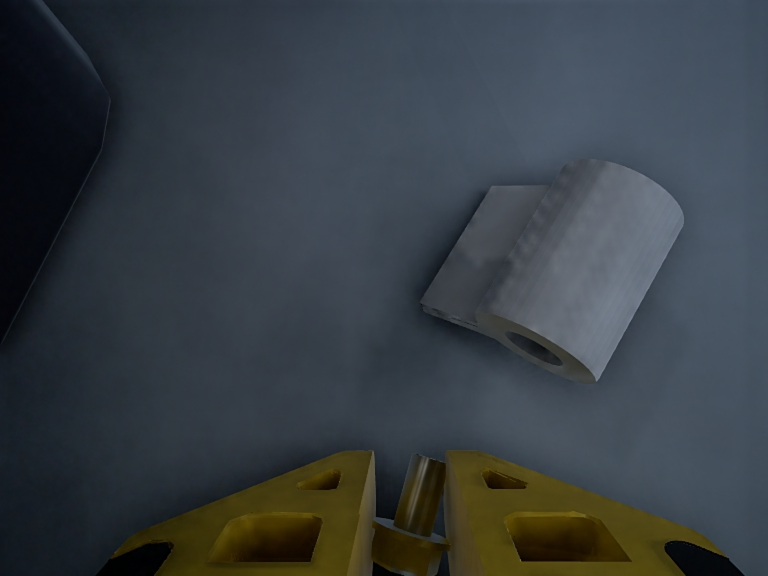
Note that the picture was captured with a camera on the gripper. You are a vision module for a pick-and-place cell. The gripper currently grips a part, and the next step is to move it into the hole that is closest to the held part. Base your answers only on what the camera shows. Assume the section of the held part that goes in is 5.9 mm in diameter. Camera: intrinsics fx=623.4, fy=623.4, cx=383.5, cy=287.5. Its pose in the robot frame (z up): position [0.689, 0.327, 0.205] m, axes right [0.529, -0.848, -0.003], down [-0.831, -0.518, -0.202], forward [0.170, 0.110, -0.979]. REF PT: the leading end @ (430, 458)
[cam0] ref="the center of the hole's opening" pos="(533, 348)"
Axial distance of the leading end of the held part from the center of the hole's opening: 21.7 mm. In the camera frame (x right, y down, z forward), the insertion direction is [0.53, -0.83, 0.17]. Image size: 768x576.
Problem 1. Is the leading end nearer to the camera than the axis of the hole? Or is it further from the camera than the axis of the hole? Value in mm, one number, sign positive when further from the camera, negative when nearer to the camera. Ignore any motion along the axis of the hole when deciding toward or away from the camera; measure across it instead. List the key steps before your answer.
Leading end at (430, 458), hole at (533, 348)
Gap along the axis ≈ 21.7 mm
Pushed straight in, it lands at (499, 340)
Its miss has a component of 9.7 px further from the camera
Scale that way ≈ 1.3 px/mm
Offset = 9.7 / 1.3 = 7.5 mm
Answer: 7.5
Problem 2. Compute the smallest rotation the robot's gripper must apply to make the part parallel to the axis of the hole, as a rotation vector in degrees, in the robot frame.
[0, -2, -16]
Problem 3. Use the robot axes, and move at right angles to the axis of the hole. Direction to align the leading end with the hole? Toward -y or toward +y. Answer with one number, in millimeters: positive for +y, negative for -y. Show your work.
Move to the right ≈ 4.9 mm, along [0.00, -0.99, 0.12]
Move further from the camera ≈ -7.5 mm, along [0.00, -0.12, -0.99]
y: 4.9 × -0.99 + -7.5 × -0.12 = -4.0 mm
Answer: -4.0
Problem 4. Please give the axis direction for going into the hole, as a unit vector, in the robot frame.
[1.00, 0.00, 0.00]
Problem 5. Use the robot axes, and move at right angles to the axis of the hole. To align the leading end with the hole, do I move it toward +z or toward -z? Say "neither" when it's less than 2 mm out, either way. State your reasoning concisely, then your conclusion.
Move to the right ≈ 4.9 mm, along [0.00, -0.99, 0.12]
Move further from the camera ≈ -7.5 mm, along [0.00, -0.12, -0.99]
z: 4.9 × 0.12 + -7.5 × -0.99 = 8.0 mm
Answer: +z
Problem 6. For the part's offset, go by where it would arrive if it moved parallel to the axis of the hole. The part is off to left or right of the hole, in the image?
Left
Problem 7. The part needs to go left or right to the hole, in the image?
Right
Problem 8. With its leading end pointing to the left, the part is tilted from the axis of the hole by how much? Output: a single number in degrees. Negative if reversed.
16
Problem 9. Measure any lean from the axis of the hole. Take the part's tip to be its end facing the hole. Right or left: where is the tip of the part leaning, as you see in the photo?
left
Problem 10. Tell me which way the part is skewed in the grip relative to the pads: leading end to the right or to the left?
right
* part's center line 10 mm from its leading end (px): (413, 523)
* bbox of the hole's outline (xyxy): [504, 331, 562, 365]
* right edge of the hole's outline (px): (562, 365)
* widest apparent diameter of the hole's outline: 66 px
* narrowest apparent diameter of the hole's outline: 13 px
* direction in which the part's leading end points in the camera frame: [0.28, -0.93, 0.22]
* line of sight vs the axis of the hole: 78 deg
